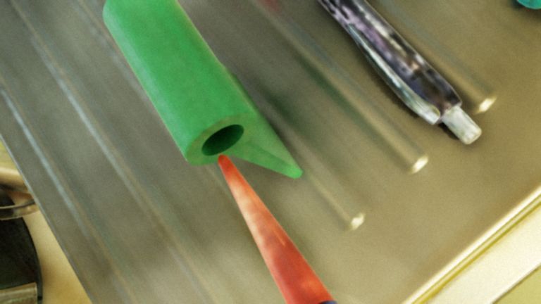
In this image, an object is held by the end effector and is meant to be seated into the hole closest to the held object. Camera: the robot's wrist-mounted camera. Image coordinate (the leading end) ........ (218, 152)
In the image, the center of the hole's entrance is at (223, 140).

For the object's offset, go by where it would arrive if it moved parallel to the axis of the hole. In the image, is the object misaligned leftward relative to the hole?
Yes
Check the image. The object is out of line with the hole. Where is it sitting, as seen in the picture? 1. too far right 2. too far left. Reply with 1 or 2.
2
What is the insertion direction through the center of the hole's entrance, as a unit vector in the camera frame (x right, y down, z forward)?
[-0.52, -0.77, 0.36]
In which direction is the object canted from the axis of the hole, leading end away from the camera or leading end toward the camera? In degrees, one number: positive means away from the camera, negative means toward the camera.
22
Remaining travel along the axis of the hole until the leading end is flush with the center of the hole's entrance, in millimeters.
1.4 mm
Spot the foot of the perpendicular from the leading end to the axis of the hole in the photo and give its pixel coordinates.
(225, 144)
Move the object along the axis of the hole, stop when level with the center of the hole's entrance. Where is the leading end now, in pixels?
(215, 148)
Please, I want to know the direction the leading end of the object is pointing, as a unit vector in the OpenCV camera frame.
[-0.44, -0.59, 0.68]
